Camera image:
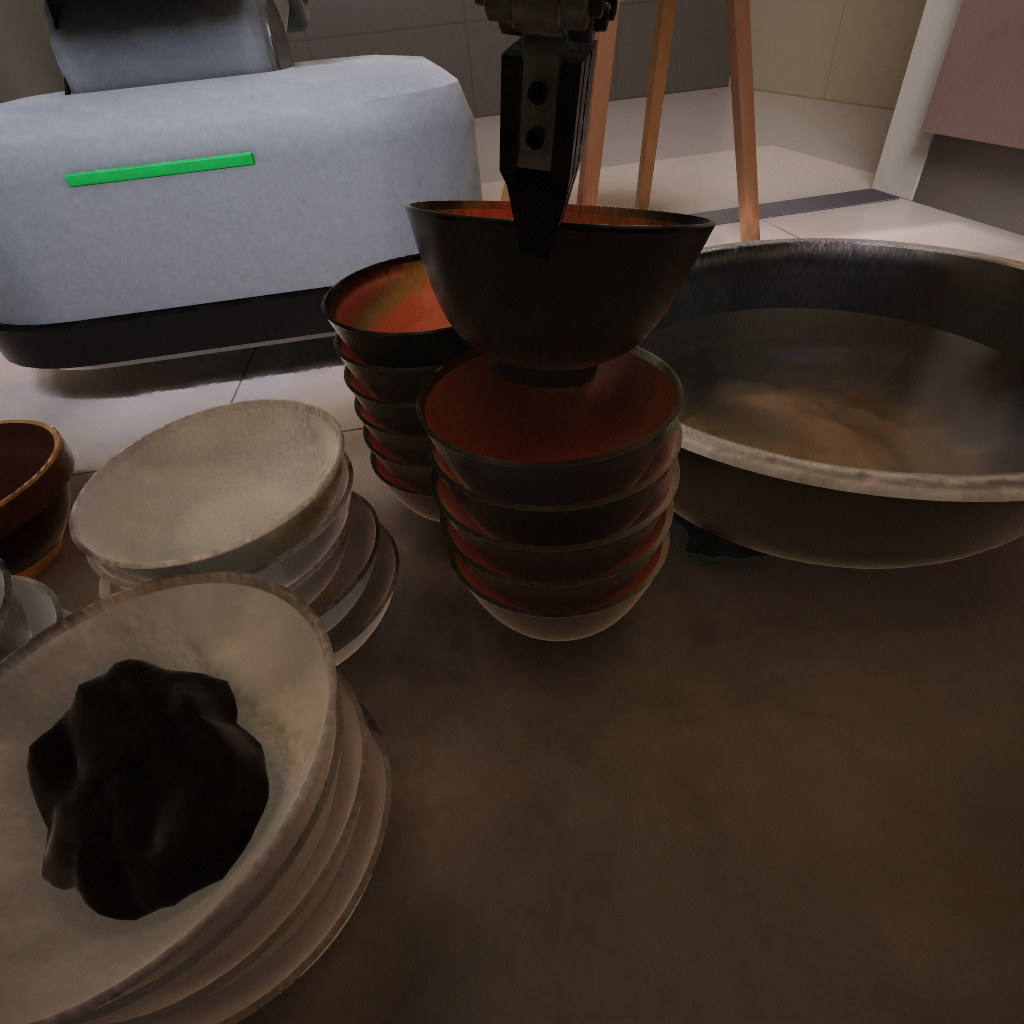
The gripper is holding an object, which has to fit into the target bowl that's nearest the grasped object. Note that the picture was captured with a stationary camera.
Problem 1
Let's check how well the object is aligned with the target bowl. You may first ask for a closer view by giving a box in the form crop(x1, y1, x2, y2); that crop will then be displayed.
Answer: crop(280, 50, 800, 570)
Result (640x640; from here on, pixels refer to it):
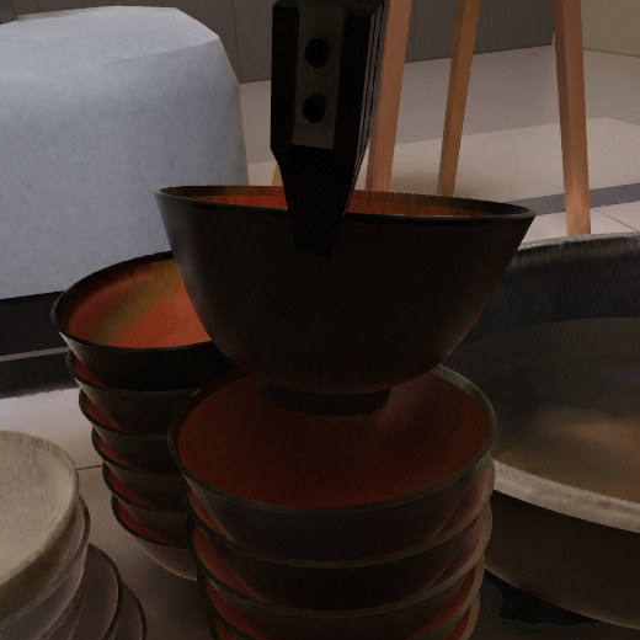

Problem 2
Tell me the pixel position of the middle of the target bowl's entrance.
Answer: [328, 416]

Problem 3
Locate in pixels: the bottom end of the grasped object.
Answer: [322, 392]

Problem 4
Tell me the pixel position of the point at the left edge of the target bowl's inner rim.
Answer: [175, 427]

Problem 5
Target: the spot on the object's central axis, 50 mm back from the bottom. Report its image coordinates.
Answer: [336, 249]

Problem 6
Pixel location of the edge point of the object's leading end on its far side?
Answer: [320, 372]

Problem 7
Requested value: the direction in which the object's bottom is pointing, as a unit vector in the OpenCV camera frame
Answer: [-0.06, 0.84, 0.54]

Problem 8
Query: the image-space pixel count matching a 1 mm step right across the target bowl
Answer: 2.6

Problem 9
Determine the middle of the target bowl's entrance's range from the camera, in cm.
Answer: 27.1 cm

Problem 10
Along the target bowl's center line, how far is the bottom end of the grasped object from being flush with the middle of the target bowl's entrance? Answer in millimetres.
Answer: 7.5 mm

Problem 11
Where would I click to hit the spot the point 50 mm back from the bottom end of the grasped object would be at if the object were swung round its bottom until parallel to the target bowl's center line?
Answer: [315, 254]

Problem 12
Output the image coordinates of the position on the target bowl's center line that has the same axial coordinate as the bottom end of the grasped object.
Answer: [328, 398]

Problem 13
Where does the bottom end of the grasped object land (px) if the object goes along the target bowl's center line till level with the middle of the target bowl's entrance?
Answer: [323, 410]

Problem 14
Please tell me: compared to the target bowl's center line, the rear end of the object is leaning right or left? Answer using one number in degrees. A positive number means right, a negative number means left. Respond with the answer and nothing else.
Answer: 8

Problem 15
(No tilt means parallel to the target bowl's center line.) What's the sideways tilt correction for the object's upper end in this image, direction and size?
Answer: Left, 8°

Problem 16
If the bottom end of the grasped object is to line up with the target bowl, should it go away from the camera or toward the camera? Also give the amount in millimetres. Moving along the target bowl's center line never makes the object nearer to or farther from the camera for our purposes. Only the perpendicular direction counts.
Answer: toward, 5.3 mm

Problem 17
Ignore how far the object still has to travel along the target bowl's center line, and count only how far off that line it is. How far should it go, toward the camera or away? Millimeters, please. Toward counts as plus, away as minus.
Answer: +5.3 mm

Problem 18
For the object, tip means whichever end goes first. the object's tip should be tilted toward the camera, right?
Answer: no

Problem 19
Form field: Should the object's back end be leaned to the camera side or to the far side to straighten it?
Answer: The back end should be leaned 8° to the camera side.

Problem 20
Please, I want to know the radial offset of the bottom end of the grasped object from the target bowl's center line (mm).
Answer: 5.6 mm
